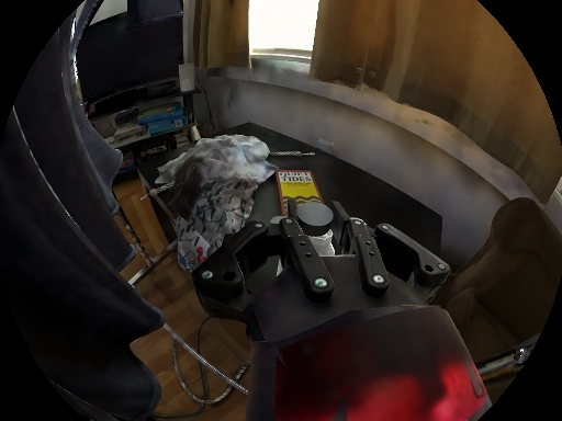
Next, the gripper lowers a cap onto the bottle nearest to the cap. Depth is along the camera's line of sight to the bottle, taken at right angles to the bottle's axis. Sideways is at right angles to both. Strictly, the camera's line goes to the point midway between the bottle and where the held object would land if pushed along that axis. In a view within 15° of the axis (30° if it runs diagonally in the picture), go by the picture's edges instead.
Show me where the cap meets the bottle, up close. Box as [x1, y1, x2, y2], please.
[250, 170, 360, 280]
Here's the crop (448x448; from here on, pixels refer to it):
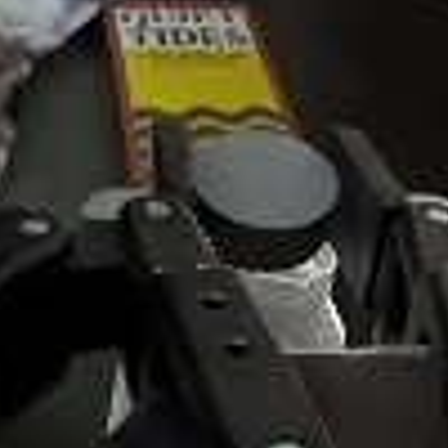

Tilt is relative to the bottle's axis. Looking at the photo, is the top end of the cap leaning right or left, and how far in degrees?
Left, 4.8°

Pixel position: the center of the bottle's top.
[284, 240]

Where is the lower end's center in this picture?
[256, 220]

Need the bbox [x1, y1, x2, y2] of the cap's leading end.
[185, 173, 326, 272]

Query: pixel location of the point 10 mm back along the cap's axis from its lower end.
[263, 183]

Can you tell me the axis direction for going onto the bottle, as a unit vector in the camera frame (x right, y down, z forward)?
[-0.09, 0.71, 0.69]

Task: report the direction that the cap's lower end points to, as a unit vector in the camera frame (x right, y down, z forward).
[-0.03, 0.77, 0.64]

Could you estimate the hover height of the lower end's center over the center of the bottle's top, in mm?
4 mm

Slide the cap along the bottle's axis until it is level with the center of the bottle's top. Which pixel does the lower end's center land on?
[252, 233]
